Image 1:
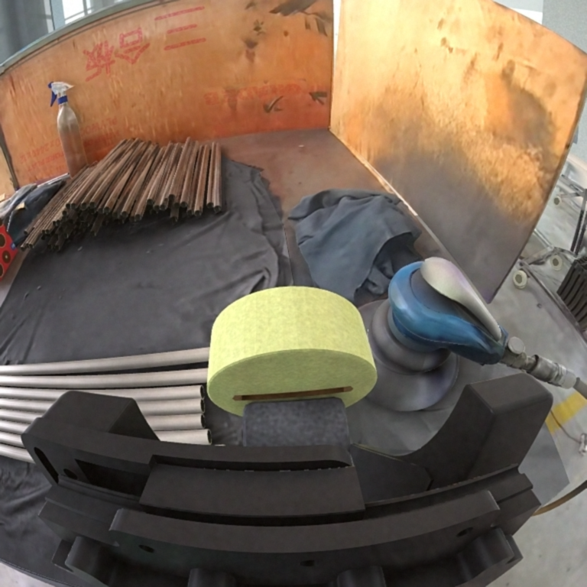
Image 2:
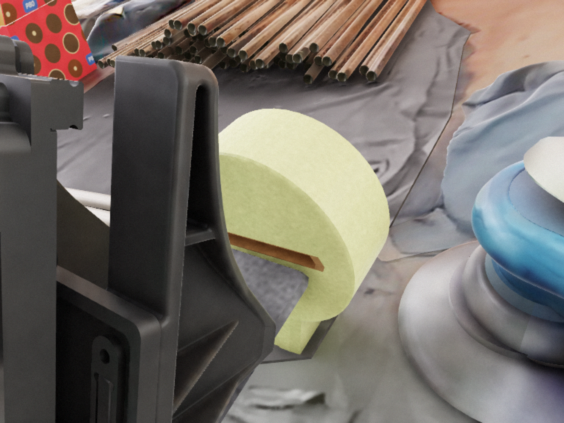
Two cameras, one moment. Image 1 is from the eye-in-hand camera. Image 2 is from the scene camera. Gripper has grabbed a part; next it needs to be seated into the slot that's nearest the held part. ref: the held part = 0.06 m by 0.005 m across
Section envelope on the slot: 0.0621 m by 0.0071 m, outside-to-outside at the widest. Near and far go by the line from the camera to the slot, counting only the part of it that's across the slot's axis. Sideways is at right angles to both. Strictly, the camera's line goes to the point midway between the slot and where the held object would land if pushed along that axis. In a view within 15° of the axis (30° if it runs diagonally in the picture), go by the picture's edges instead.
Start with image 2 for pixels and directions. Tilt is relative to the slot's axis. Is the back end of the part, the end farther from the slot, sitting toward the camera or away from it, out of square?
Away from it
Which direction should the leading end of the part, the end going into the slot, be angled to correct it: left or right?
right
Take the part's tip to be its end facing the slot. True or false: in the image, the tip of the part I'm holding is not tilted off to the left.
False
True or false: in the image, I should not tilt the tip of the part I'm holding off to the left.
True
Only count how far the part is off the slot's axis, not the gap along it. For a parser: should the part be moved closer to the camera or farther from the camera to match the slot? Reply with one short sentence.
It should be moved closer to the camera.
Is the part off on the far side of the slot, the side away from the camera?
Yes
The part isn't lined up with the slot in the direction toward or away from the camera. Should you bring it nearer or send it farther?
Nearer
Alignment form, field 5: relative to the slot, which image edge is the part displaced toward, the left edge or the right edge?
Right edge
